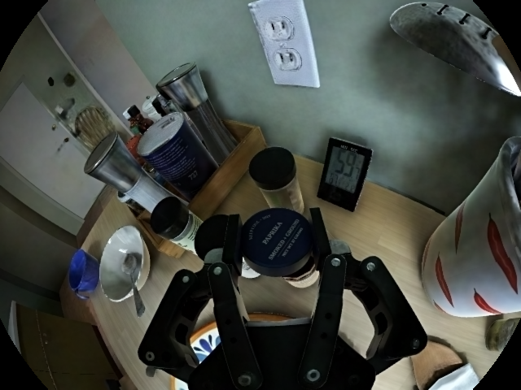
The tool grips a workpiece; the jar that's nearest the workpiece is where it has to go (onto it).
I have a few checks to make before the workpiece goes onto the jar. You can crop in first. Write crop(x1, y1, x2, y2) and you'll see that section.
crop(210, 180, 350, 320)
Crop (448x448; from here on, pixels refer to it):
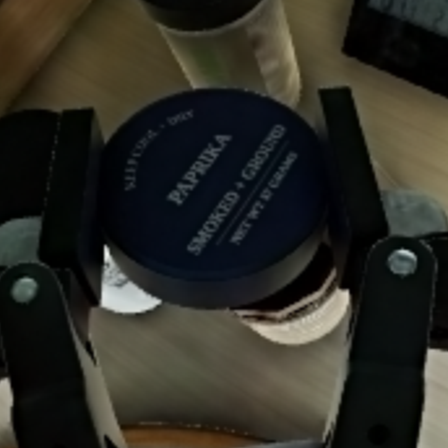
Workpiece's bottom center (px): [213, 207]
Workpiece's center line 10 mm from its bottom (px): [210, 181]
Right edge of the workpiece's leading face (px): [326, 204]
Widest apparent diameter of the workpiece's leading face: 225 px
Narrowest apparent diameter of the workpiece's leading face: 187 px
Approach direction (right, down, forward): [0.29, 0.51, 0.81]
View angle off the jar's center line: 17°
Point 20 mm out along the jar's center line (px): [248, 206]
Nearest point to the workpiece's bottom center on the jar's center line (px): [244, 200]
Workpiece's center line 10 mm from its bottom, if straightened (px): [202, 193]
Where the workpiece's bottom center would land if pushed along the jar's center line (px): [234, 234]
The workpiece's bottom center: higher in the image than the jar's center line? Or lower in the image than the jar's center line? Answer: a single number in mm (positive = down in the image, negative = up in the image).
0.8
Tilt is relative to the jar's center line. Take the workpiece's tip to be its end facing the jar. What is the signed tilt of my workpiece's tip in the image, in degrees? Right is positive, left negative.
-10°
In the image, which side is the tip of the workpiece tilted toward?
Left
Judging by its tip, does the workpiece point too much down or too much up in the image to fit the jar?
down
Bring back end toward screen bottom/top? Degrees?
Toward screen bottom, 16°
